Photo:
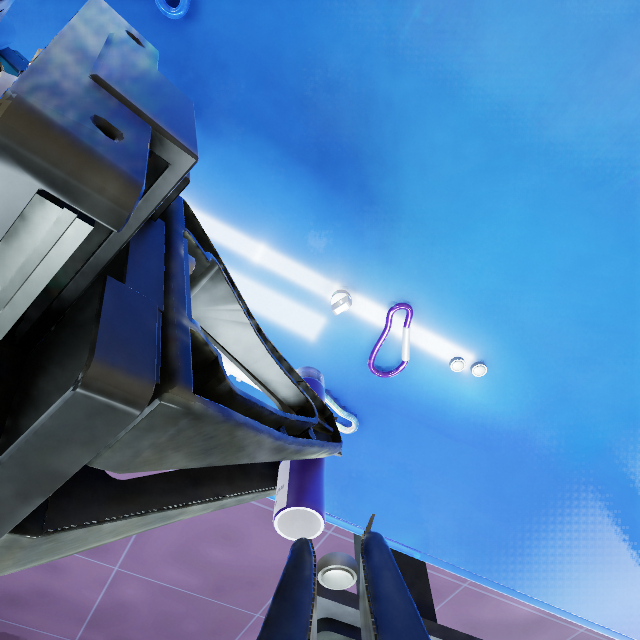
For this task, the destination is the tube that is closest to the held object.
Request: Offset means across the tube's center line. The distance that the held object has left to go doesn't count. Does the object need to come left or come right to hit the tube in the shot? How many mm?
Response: Left, 8.9 mm
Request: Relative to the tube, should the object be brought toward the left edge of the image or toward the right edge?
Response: It should be brought toward the left edge.
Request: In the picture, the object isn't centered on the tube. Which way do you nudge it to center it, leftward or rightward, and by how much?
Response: Leftward, 8.9 mm
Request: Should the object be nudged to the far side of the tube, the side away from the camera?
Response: Yes
